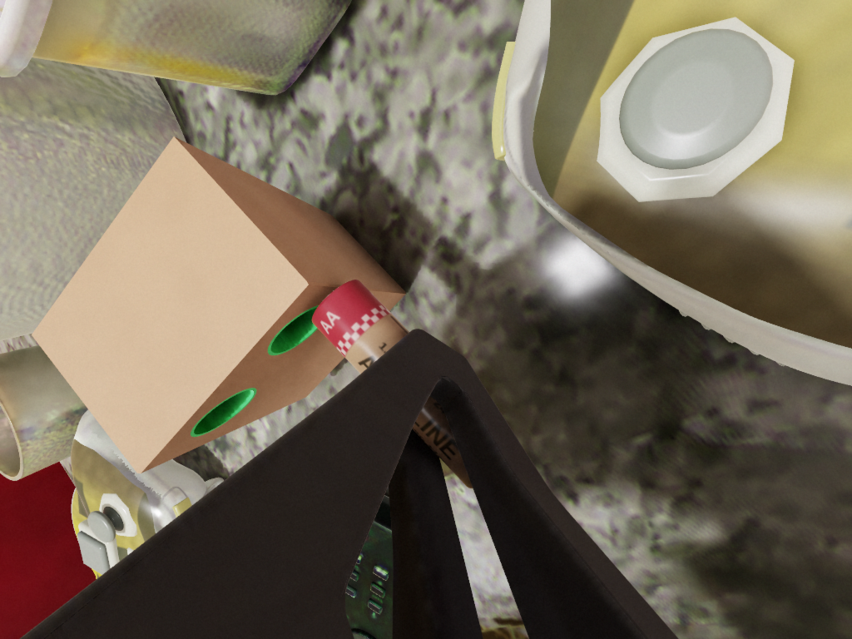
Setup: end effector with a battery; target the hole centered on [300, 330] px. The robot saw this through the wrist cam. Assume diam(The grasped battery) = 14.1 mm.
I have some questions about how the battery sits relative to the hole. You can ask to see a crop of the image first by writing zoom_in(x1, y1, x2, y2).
zoom_in(190, 190, 510, 510)
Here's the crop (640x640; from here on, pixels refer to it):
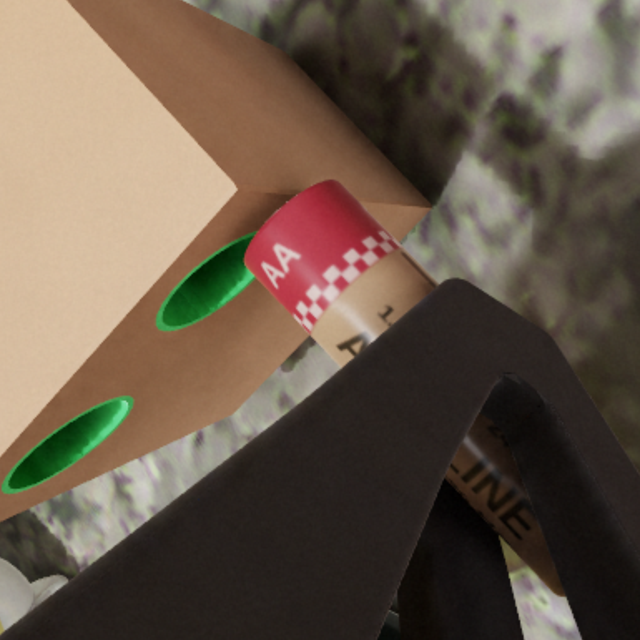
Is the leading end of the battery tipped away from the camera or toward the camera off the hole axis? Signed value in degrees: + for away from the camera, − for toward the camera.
-1
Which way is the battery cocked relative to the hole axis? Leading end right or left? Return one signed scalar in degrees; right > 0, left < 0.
-1
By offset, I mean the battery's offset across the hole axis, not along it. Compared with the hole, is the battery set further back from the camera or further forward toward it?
Further forward
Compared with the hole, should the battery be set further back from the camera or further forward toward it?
Further back
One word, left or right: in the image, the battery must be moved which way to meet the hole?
left
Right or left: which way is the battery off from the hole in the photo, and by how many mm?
Right, 10.5 mm
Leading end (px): [285, 215]
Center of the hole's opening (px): [220, 280]
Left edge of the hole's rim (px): [166, 325]
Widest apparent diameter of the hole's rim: 138 px
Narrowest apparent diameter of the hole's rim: 43 px
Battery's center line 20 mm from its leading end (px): [406, 342]
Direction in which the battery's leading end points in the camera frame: [-0.70, -0.71, 0.10]
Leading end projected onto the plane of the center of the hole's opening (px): [277, 207]
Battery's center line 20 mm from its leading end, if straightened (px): [403, 344]
